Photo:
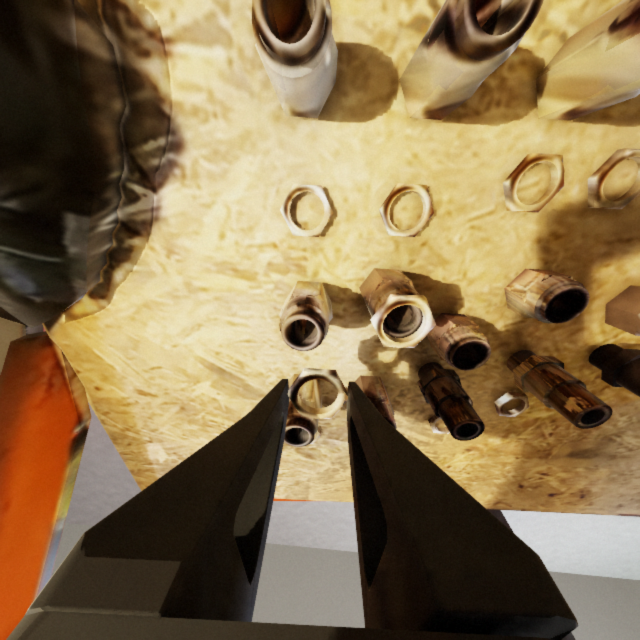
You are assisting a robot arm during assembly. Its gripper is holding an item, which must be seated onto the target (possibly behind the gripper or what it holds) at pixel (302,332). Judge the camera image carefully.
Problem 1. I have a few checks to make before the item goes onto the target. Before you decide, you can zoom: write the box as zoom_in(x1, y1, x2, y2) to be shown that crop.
zoom_in(190, 230, 380, 420)
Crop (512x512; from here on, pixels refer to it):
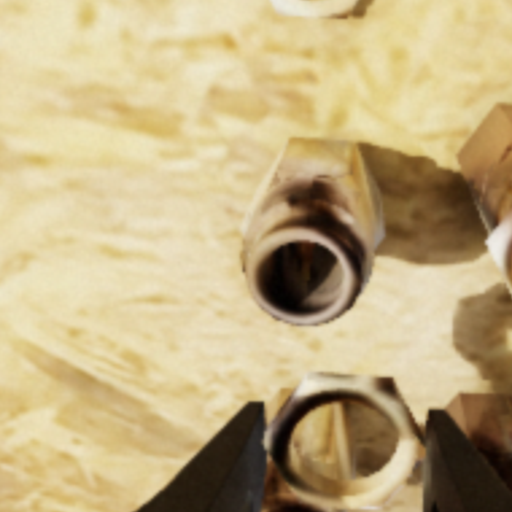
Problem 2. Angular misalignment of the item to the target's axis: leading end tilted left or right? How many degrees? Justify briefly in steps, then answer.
Leading end at (345, 436)
10 mm back along its center line: (343, 474)
If it were straight, that would be at (343, 480)
The difference has a component of 0.7 px left
At about 6.12 px/mm, that's 0.7 / 6.12 = 0.1 mm
Its rear end leans asin(0.1 / 10) = 1° that way, so its leading end points right
Answer: right, 1°
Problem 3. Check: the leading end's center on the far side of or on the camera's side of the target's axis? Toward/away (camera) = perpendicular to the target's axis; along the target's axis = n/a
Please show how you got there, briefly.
Leading end at (345, 436), target at (304, 277)
Gap along the axis ≈ 12.9 mm
Pushed straight on, it lands at (347, 389)
Its miss has a component of 107.3 px away from the camera
Scale that way ≈ 4.42 px/mm
Offset = 107.3 / 4.42 = 24.3 mm
Answer: far side
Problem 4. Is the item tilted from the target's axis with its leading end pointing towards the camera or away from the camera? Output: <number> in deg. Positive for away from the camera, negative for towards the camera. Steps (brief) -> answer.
If it were straight, the item would be seen about 43° from end-on
It's seen about 36° from end-on
Its rear end leans 43 - 36 = 7° towards the camera, so its leading end points away from the camera
Answer: +7
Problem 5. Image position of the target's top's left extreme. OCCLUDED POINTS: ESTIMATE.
(244, 271)
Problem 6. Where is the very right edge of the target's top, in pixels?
(363, 283)
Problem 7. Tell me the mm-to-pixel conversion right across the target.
5.6
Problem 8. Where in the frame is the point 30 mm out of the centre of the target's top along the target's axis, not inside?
(283, 384)
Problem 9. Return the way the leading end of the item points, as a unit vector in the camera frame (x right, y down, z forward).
[0.02, -0.32, 0.95]
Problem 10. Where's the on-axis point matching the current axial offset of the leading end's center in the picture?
(296, 316)
